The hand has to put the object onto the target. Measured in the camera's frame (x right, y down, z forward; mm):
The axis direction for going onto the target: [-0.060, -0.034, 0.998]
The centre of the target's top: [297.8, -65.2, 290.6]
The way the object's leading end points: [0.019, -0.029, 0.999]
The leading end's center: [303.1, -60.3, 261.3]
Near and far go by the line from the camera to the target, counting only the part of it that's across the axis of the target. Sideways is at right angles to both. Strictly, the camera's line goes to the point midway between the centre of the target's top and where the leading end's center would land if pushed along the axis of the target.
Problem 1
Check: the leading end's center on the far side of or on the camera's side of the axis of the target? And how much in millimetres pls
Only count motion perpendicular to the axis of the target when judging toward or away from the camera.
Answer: 2.9 mm to the far side
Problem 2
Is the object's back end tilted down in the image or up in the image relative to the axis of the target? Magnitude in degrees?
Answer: 1° up
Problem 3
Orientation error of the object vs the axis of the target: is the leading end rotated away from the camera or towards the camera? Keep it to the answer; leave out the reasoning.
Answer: Away
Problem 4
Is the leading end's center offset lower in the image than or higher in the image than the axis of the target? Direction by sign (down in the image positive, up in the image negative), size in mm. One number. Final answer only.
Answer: 4.4
